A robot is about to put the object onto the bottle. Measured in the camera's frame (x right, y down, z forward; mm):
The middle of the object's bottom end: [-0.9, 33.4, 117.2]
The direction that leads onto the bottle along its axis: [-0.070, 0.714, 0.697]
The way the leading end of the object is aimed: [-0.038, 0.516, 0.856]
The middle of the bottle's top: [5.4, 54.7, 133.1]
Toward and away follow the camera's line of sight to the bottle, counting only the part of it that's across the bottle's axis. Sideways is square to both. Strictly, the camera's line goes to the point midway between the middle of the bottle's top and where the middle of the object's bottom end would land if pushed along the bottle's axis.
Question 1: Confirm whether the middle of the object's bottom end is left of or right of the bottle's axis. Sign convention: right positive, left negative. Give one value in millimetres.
-8.6
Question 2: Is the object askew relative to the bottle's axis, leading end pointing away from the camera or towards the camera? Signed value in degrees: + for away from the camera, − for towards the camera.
15
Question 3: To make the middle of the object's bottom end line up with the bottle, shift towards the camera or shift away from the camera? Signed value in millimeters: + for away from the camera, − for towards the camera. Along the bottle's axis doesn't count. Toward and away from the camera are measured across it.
-2.0
